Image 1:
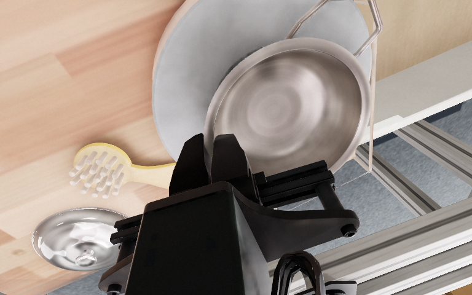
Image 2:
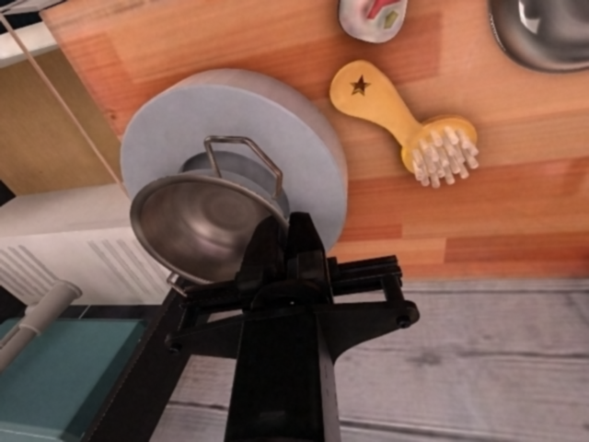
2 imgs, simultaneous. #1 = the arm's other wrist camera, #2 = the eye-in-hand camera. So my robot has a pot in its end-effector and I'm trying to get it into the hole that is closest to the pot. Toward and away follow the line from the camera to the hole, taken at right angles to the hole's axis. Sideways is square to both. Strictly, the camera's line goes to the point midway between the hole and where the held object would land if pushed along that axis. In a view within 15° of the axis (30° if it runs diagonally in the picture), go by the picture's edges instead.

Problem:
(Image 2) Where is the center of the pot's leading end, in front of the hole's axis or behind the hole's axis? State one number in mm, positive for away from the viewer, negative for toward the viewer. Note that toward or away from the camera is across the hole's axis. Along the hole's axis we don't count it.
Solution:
-0.7
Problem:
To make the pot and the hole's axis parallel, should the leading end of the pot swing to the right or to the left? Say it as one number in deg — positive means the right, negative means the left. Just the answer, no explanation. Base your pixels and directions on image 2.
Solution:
4
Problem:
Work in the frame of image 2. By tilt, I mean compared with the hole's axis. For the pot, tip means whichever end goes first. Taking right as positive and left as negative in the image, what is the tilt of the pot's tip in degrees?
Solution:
-4°
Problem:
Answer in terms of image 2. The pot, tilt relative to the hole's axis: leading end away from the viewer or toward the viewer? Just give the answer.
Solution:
Toward
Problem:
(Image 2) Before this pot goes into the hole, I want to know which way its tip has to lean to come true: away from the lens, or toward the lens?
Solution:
Away from the lens
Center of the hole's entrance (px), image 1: [270, 106]
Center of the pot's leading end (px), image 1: [273, 111]
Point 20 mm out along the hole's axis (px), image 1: [282, 120]
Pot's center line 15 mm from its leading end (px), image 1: [281, 121]
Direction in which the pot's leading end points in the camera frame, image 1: [-0.21, -0.51, 0.84]
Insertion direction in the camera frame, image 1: [-0.25, -0.56, 0.79]
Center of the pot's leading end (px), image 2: [229, 209]
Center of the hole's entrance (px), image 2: [231, 205]
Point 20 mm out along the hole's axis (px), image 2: [221, 224]
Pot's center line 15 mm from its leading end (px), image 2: [222, 226]
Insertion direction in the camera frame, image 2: [0.16, -0.63, 0.76]
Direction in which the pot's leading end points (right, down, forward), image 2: [0.11, -0.69, 0.72]
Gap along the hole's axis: 6.0 mm
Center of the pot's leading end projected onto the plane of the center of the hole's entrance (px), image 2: [232, 204]
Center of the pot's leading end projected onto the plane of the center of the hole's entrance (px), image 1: [269, 107]
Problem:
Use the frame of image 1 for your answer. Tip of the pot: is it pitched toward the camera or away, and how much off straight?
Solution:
Away, 5°
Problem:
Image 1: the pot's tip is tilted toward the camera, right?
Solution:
no
